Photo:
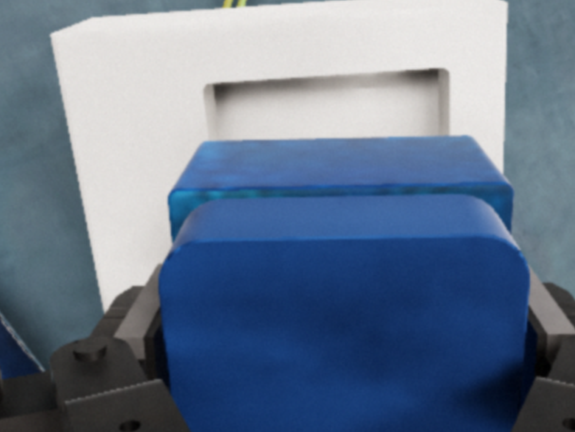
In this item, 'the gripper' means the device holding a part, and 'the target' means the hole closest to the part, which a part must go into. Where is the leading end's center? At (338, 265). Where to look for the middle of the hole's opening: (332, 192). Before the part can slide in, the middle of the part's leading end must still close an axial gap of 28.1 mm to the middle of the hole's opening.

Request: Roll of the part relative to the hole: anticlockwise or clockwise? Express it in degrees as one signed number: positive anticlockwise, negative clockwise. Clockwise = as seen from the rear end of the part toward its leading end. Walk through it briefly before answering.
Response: Across its leading end, its midline runs from (207, 268) to (470, 263)
Matched to the hole, that would run from (208, 273) to (470, 258)
So it's rolled about 2° clockwise
Final answer: -2
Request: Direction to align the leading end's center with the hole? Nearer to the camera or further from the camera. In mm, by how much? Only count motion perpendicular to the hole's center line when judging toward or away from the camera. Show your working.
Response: Leading end at (338, 265), hole at (332, 192)
Gap along the axis ≈ 28.1 mm
Pushed straight in, it lands at (335, 221)
Its miss has a component of 29.7 px further from the camera
Scale that way ≈ 3.44 px/mm
Offset = 29.7 / 3.44 = 8.6 mm
Final answer: nearer, 8.6 mm
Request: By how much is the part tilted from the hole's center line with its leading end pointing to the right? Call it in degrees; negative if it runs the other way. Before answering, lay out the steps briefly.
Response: Leading end at (338, 265)
50 mm back along its center line: (344, 385)
If it were straight, that would be at (347, 389)
The difference has a component of 2.9 px to the left
At about 5.76 px/mm, that's 2.9 / 5.76 = 0.5 mm
Its rear end leans asin(0.5 / 50) = 1° that way, so its leading end points to the right
Final answer: 1
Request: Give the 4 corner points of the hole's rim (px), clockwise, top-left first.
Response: (201, 83), (449, 67), (450, 290), (228, 303)
